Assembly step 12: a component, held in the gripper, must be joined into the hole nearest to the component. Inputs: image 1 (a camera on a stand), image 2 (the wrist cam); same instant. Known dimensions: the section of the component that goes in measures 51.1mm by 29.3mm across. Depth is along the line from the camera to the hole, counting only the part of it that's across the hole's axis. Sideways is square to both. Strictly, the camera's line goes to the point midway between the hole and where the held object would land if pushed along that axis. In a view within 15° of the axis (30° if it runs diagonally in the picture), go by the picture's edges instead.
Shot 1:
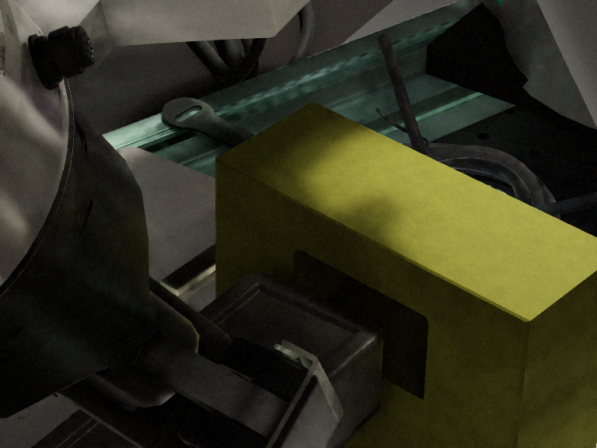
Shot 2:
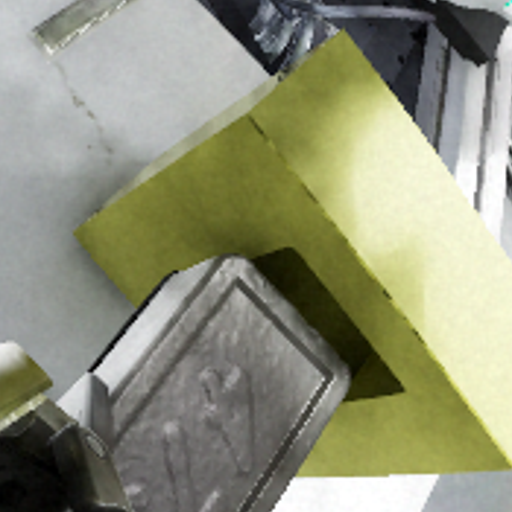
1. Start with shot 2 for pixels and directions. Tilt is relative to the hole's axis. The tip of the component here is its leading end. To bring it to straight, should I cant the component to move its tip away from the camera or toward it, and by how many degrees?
Tip away from the camera, 3°
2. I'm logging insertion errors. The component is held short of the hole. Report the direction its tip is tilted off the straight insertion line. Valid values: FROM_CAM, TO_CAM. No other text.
TO_CAM
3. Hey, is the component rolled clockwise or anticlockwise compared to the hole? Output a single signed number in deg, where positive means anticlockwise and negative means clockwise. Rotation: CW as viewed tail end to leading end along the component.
0
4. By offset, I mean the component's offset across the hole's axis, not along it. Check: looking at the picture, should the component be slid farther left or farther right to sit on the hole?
Farther right
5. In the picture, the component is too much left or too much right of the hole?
Too much left
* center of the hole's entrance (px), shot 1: (357, 322)
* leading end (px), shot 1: (321, 332)
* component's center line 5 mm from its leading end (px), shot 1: (311, 340)
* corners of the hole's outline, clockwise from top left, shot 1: (291, 245), (429, 318), (423, 400), (290, 325)
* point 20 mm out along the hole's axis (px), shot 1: (312, 353)
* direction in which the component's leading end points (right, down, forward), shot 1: [0.59, -0.48, 0.65]
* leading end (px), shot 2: (267, 315)
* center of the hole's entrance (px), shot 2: (314, 330)
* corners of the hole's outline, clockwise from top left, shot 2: (222, 269), (289, 241), (408, 393), (334, 403)
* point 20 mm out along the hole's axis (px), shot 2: (273, 382)
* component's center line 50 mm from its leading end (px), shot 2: (162, 464)
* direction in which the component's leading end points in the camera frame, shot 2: [0.52, -0.69, 0.51]
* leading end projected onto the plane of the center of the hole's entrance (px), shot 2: (274, 305)
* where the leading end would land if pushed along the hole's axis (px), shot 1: (329, 326)
